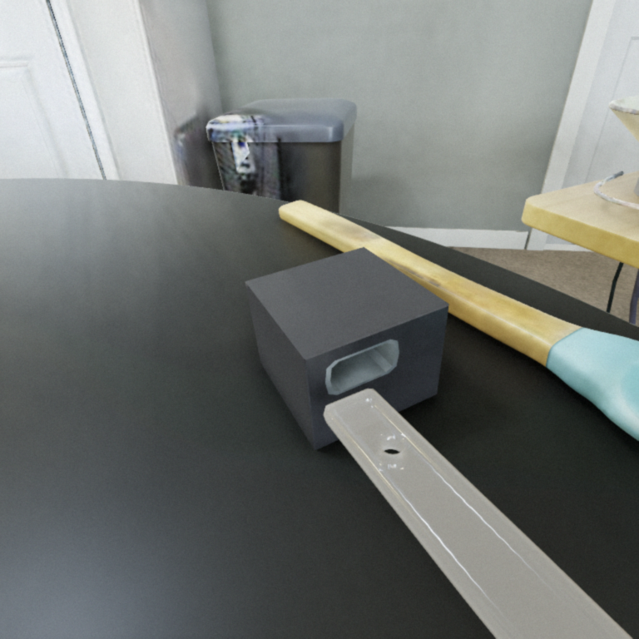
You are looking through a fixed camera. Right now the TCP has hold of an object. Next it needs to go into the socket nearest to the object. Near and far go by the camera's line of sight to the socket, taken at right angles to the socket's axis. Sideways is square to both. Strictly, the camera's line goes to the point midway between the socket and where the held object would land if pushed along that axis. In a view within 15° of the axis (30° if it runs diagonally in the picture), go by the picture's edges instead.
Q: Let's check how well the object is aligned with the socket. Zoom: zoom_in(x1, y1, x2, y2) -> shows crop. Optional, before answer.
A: zoom_in(240, 300, 510, 570)
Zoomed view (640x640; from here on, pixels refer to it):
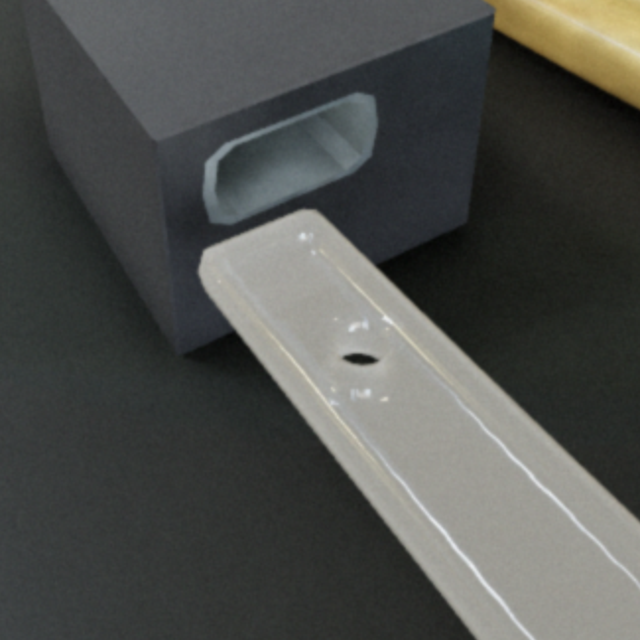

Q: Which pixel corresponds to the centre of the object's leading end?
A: [253, 240]

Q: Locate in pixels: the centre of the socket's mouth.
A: [293, 158]

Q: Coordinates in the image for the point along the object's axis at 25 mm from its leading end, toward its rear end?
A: [391, 395]

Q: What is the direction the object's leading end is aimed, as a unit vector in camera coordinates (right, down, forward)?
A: [-0.46, -0.42, 0.78]

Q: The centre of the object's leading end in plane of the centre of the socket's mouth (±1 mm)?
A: No

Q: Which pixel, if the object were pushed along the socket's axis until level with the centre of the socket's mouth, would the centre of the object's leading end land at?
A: [222, 201]

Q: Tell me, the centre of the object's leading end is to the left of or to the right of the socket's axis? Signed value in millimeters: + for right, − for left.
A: -9.7

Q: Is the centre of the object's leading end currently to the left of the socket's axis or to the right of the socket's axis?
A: Left

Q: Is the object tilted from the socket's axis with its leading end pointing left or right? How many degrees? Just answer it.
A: 3 deg left

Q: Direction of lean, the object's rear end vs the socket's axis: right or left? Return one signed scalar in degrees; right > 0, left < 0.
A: +3

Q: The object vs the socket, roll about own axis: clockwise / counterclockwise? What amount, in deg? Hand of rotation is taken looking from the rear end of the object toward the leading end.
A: 3 deg clockwise

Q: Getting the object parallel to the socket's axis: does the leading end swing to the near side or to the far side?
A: Near side

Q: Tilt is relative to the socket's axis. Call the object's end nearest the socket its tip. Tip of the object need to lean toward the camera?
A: Yes

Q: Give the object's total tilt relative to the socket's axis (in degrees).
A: 4
